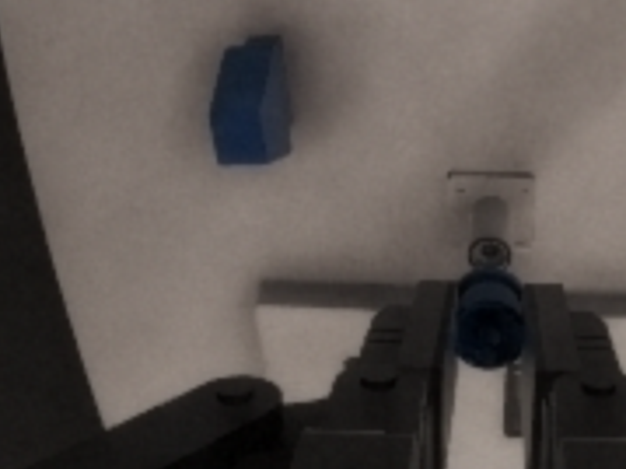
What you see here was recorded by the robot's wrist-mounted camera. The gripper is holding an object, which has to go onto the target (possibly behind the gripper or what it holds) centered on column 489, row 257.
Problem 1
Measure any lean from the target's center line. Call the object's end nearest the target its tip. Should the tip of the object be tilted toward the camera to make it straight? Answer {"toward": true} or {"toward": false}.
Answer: {"toward": true}
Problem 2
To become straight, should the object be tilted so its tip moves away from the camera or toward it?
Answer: It should be tilted so its tip moves toward the camera.
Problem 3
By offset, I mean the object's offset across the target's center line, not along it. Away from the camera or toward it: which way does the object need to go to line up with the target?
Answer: toward
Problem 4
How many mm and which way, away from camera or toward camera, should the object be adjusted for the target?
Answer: 5.7 mm toward the camera.
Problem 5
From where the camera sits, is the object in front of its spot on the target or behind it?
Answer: behind
